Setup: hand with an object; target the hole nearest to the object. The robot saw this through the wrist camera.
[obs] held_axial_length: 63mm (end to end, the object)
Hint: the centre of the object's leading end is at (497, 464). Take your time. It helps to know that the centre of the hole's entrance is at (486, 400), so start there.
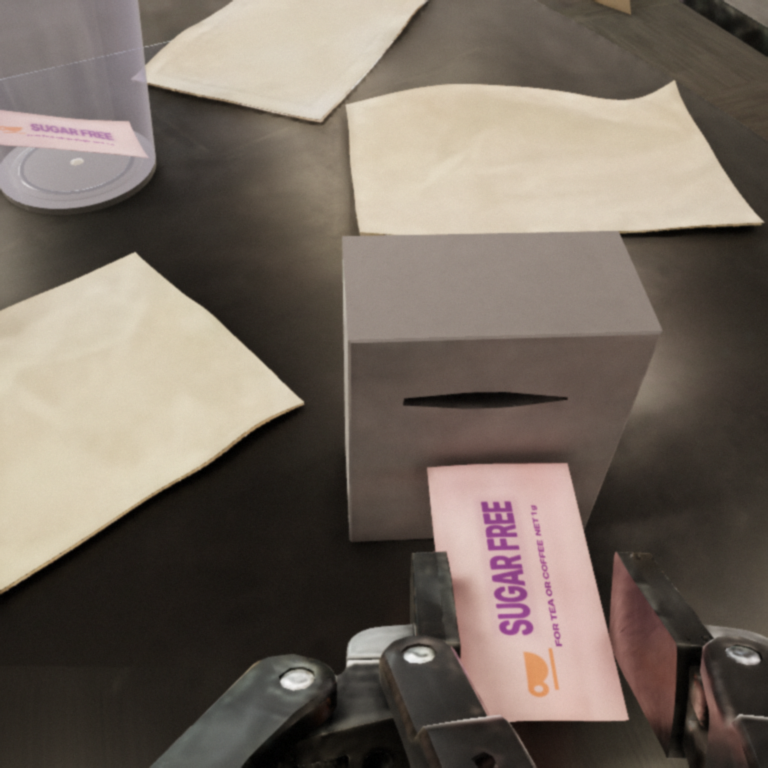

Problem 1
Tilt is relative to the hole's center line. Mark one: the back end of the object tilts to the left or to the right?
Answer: left

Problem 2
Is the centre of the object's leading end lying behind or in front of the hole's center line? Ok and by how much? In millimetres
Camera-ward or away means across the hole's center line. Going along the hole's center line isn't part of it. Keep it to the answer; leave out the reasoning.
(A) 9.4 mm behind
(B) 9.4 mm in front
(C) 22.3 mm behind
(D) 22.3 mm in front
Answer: C

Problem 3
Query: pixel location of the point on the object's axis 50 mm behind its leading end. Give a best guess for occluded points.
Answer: (529, 661)

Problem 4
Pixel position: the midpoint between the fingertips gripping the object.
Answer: (524, 594)

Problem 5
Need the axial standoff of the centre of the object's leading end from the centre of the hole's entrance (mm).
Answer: 2.1 mm

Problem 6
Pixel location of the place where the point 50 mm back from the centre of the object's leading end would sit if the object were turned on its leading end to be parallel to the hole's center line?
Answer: (537, 660)

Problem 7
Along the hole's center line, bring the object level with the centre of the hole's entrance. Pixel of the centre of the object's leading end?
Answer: (496, 457)
